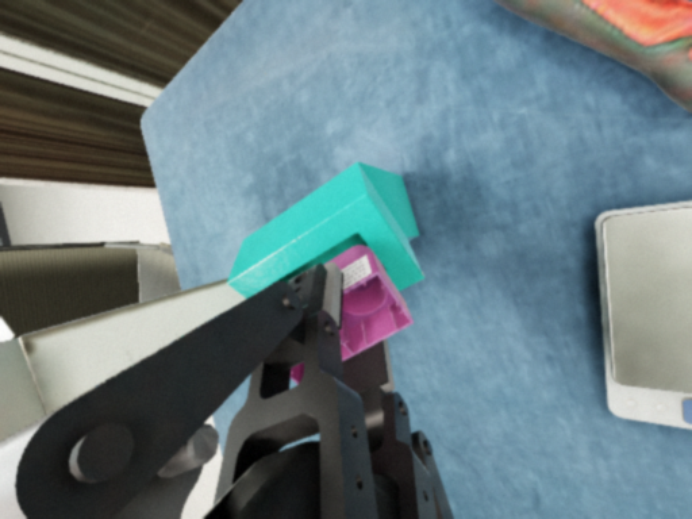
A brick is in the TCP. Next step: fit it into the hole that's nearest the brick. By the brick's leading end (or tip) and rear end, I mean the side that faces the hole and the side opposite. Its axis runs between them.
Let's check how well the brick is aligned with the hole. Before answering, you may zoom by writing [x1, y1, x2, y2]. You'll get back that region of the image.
[230, 130, 480, 380]
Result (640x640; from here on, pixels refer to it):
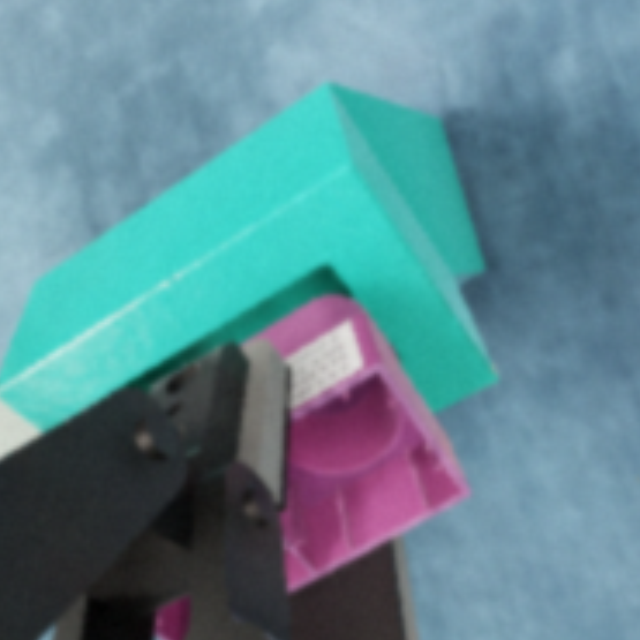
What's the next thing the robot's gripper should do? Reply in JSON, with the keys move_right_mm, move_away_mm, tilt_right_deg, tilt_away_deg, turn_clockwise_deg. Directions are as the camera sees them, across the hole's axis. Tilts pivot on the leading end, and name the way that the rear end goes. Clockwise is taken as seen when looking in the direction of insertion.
{"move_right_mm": -2.6, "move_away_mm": 3.5, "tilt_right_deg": 0, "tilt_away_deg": 10, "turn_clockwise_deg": -2}
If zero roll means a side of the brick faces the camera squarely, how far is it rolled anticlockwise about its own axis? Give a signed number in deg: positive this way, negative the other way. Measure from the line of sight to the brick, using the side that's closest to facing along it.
31.2
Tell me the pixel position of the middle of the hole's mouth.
(247,383)
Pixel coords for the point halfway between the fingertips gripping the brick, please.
(287,467)
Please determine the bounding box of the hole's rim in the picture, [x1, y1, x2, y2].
[90, 260, 406, 482]
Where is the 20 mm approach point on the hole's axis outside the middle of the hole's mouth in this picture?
(249,447)
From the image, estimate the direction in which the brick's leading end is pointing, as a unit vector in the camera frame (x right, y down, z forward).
[-0.08, -0.45, 0.89]
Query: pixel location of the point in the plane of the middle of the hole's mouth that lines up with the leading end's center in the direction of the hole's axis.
(259,371)
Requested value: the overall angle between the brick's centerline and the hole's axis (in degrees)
9.9 degrees
